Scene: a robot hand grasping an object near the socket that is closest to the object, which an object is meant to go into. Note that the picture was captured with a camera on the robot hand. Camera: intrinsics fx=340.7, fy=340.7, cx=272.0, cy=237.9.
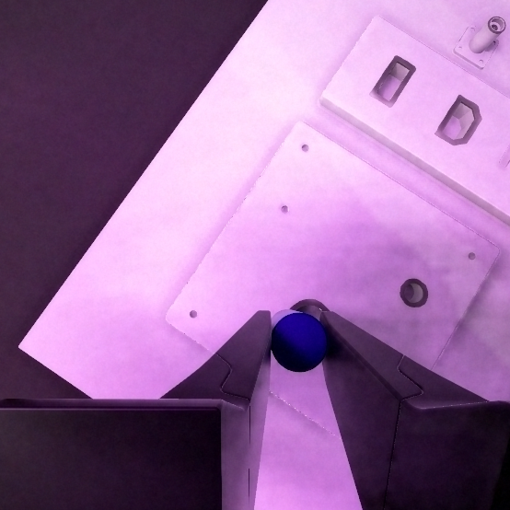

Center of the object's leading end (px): (287, 328)
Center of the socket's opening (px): (309, 325)
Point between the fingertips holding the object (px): (290, 326)
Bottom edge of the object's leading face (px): (287, 348)
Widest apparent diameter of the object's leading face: 40 px
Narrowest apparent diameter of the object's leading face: 38 px
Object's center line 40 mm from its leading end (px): (296, 338)
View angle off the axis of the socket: 12 degrees
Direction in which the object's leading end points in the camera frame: [-0.03, 0.19, 0.98]
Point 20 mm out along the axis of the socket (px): (316, 333)
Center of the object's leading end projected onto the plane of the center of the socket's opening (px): (286, 326)
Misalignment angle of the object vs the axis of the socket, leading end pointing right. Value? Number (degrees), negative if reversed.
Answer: 0
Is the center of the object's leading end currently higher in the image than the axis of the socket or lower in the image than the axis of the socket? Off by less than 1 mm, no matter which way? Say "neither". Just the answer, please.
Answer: neither
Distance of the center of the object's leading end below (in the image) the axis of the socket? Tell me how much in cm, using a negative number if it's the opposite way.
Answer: +0.05
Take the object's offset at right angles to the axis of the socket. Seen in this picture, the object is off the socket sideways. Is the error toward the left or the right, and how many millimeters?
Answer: Toward the left, 10.1 mm
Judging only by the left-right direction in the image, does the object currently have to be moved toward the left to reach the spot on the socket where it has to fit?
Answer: No
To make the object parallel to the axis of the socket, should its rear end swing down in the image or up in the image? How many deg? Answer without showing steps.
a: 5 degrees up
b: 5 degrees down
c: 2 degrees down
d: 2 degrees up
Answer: b
